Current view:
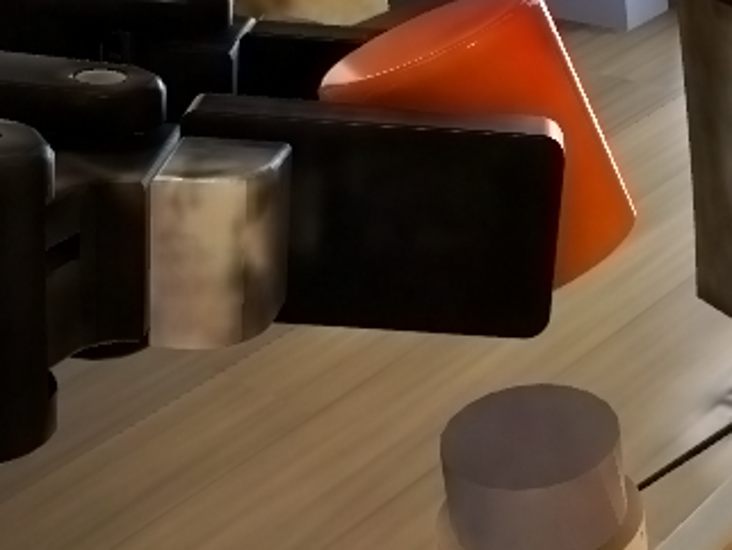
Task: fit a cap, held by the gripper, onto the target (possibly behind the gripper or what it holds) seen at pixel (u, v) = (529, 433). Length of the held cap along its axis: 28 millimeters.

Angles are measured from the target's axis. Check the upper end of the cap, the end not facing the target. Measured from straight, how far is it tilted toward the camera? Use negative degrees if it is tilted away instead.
-7°
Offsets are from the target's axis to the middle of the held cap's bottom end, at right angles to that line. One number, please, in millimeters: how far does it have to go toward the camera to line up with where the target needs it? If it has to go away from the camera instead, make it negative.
-1.1 mm
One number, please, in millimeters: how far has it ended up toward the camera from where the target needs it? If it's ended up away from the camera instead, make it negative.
+1.1 mm
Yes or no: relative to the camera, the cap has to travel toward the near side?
No
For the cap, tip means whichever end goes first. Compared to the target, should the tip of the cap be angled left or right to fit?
Left.
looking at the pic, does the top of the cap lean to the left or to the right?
left
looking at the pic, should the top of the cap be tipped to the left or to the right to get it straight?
right
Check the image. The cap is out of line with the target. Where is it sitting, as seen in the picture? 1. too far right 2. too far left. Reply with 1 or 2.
1
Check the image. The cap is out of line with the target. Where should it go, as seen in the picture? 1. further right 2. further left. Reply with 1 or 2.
2
